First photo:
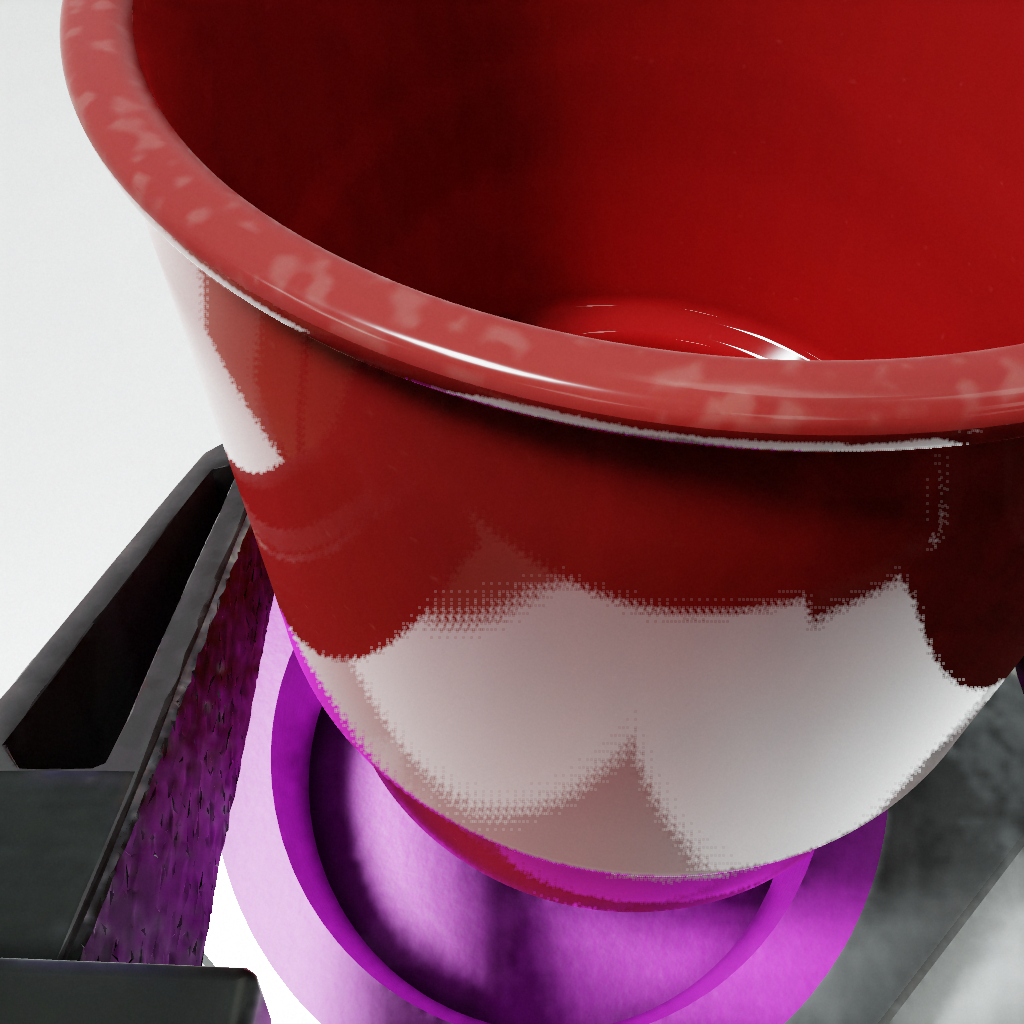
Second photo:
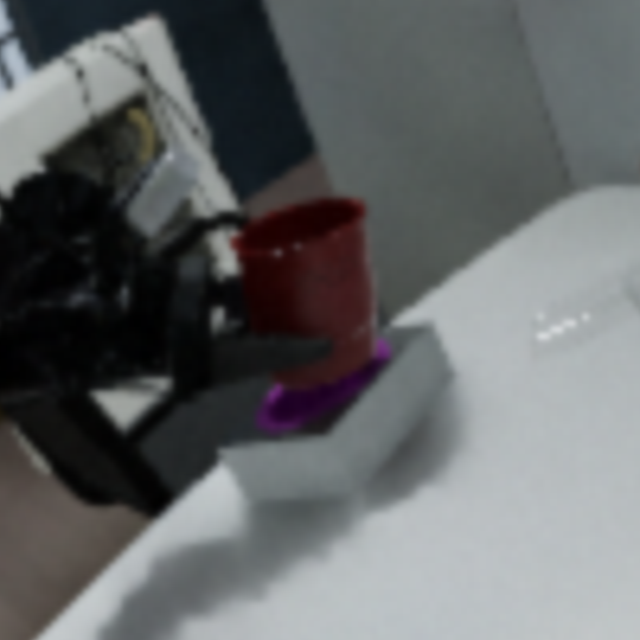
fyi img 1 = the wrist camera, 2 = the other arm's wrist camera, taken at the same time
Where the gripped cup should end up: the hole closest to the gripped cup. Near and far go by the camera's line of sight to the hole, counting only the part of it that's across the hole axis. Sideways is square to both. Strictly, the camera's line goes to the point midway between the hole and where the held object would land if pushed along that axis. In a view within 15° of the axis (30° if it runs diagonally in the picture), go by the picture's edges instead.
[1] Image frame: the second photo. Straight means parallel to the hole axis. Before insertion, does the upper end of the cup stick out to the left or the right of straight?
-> right

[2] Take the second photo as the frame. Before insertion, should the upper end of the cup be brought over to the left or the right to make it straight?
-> left

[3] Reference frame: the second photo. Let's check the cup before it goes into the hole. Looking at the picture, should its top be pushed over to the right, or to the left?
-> Left

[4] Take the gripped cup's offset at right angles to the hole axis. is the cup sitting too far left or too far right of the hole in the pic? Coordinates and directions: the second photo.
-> too far right

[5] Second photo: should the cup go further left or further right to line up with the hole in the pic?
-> further left

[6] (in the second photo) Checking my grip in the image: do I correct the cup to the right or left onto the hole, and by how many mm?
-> Left, 7 mm

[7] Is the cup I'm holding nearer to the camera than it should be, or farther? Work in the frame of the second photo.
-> It's nearer than it should be.

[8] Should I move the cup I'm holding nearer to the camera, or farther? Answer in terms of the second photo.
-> I should move it farther.
